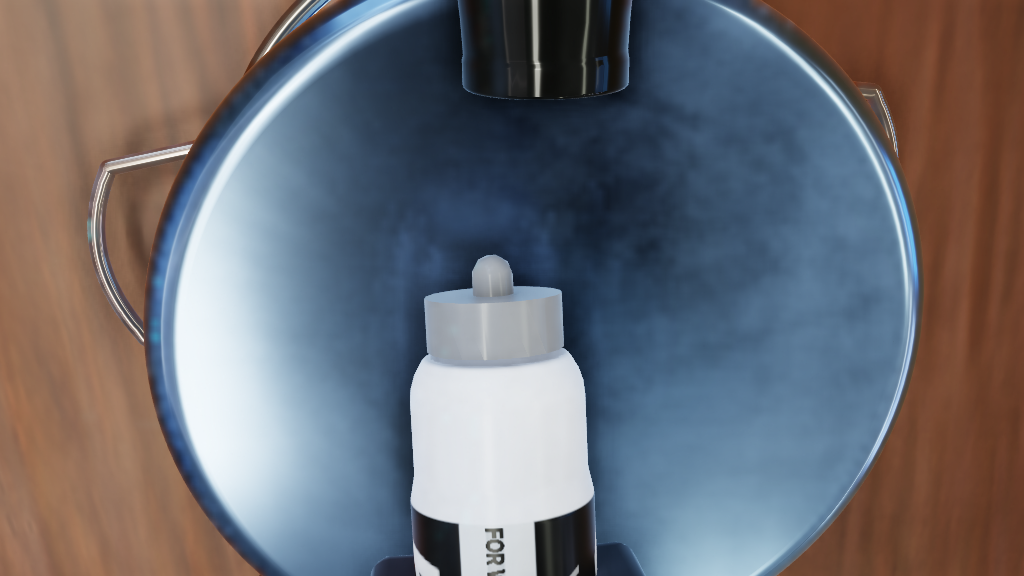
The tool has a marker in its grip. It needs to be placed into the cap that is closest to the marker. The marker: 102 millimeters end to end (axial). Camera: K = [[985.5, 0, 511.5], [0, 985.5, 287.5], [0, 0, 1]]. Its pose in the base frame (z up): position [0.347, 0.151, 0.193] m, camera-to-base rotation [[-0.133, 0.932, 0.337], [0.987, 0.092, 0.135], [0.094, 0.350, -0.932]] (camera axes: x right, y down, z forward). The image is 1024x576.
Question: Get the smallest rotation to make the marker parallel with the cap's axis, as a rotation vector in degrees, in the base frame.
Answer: [-2, 15, 0]
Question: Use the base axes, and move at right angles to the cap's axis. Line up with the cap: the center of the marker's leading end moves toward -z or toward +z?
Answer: -z
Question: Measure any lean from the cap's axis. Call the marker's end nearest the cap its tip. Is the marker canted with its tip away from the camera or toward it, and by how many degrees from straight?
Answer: Tip away from the camera, 15°
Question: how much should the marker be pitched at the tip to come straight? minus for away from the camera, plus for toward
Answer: +15°
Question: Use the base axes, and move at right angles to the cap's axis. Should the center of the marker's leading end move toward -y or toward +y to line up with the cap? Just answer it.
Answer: +y
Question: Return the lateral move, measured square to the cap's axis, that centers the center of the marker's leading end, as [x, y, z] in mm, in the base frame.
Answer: [-0.9, 5.9, -6.2]
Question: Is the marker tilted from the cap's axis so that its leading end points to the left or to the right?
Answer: Left
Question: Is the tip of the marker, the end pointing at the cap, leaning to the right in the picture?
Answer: No
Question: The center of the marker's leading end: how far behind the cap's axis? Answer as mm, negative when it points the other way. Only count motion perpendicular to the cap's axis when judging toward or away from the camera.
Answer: -6.7
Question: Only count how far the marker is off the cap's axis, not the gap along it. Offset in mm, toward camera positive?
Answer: 6.7 mm
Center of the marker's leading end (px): (491, 254)
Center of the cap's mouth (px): (545, 85)
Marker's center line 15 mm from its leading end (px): (498, 412)
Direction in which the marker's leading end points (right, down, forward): [-0.05, -0.99, -0.11]
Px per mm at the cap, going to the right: 10.6
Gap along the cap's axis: 14.4 mm
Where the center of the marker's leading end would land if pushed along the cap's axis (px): (486, 99)
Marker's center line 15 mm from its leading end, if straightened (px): (495, 398)
